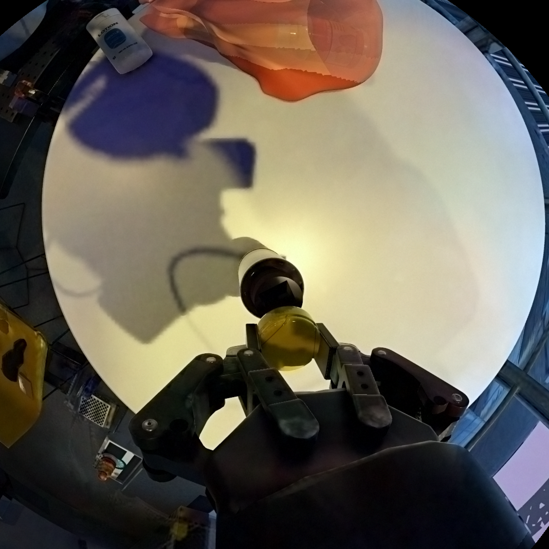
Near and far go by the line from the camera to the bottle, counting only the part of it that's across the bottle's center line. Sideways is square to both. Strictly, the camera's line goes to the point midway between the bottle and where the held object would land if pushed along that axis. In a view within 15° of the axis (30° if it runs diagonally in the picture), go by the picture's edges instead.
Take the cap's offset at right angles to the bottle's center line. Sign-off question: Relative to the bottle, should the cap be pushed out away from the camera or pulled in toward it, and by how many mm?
In toward the camera, 18.0 mm
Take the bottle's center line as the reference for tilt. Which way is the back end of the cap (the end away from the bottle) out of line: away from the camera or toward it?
Away from the camera
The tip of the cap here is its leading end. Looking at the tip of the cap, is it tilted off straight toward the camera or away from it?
Toward
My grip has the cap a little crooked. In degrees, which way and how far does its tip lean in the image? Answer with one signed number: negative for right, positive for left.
-4°
